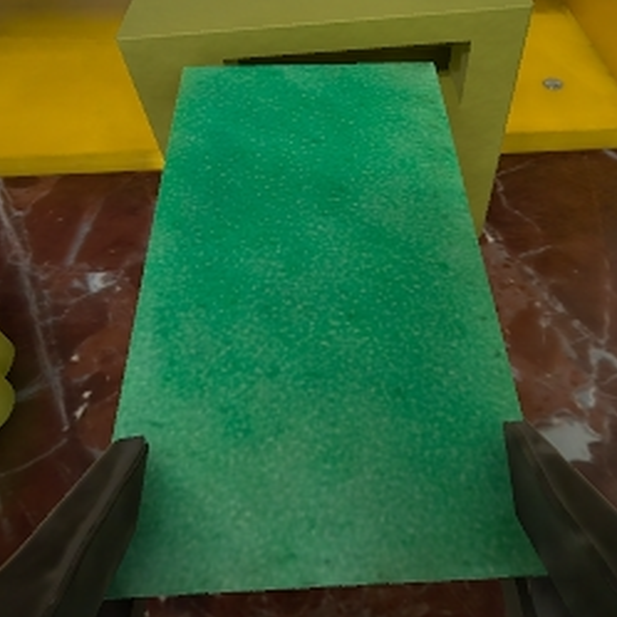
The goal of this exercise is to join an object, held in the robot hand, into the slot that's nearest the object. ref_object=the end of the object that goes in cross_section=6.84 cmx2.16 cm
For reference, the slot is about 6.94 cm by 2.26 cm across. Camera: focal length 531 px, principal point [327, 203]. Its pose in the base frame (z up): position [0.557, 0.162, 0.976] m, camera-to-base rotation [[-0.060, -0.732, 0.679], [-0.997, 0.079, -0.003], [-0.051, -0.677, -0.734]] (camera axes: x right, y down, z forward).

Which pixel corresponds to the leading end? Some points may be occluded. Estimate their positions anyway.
[310, 93]
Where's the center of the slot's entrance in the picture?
[347, 83]
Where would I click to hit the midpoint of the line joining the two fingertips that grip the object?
[320, 436]
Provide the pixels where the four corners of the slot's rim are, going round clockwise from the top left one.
[222, 59], [471, 39], [461, 105], [238, 122]
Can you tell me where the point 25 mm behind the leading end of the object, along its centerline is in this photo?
[312, 157]
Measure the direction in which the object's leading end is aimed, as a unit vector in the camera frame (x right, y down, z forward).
[-0.04, -0.80, 0.60]
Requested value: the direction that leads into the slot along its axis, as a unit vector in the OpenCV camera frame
[-0.03, -0.73, 0.68]
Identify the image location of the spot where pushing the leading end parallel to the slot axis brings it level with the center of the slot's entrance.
[310, 85]
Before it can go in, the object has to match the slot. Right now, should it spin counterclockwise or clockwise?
counterclockwise
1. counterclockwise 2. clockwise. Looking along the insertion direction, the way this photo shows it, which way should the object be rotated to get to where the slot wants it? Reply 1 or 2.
1
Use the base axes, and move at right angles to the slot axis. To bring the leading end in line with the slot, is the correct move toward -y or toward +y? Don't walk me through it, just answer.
-y
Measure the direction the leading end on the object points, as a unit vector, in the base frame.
[0.99, -0.02, 0.10]
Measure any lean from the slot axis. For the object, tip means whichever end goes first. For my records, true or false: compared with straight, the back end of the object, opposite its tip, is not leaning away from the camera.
False
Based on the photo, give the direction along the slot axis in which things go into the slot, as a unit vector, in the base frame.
[1.00, -0.03, 0.00]
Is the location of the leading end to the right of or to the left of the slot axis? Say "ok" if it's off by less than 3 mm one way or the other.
Left
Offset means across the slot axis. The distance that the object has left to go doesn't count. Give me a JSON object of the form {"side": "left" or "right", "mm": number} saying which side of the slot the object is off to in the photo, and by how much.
{"side": "left", "mm": 11.1}
